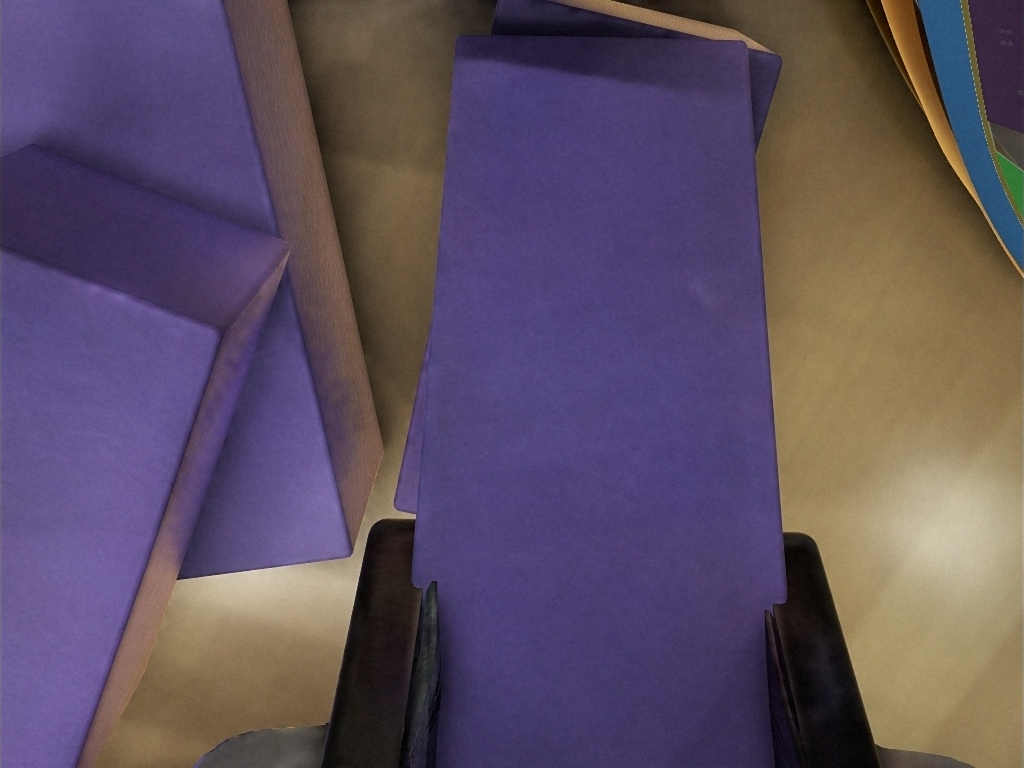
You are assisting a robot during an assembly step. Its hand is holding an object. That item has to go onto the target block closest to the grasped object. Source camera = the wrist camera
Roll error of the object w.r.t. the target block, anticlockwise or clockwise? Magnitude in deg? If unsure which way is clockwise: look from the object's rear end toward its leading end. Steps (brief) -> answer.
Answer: Across its leading end, its midline runs from [453, 325] to [724, 333]
Matched to the target block, that would run from [455, 300] to [719, 359]
So it's rolled about 11° anticlockwise
Answer: anticlockwise, 11 degrees
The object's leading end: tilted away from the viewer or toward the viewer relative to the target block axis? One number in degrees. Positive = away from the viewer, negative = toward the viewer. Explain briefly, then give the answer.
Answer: Leading end at [588, 329]
50 mm back along its center line: [604, 459]
If it were straight, that would be at [606, 500]
The difference has a component of 39.8 px toward the viewer
At about 9.59 px/mm, that's 39.8 / 9.59 = 4.2 mm
Its rear end leans asin(4.2 / 50) = 5° that way, so its leading end points away from the viewer
Answer: 5
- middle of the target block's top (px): [573, 301]
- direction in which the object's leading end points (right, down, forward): [0.03, -0.29, 0.96]
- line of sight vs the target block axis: 18 degrees
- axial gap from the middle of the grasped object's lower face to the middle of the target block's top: 5.9 mm
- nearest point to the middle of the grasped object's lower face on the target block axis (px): [574, 315]
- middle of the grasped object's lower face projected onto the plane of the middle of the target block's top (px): [586, 315]
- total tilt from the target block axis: 5 degrees
